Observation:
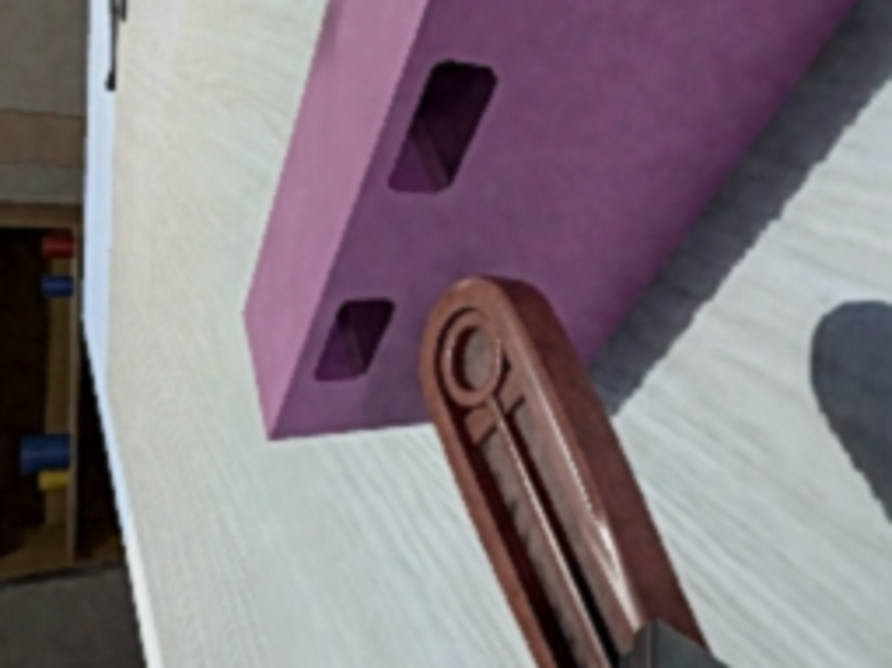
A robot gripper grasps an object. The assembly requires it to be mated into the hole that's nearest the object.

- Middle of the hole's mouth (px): (441, 132)
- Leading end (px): (461, 295)
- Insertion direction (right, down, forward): [-0.37, -0.74, 0.56]
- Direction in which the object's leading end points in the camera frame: [-0.40, -0.75, 0.52]
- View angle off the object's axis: 57°
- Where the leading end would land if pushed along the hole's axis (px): (419, 189)
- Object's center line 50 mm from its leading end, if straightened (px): (567, 562)

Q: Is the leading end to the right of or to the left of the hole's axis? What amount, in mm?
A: Left, 8.0 mm

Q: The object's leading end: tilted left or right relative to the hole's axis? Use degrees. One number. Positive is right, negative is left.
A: -2

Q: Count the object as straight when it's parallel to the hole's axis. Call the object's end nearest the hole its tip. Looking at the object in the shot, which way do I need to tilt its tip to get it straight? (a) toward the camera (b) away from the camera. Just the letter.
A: b

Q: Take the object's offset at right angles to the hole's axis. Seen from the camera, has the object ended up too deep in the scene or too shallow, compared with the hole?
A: Too deep

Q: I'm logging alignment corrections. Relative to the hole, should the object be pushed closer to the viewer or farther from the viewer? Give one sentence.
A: It should be pushed closer to the viewer.

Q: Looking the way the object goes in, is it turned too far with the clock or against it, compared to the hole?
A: With it

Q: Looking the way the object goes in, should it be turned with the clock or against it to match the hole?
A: Against it
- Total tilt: 3°
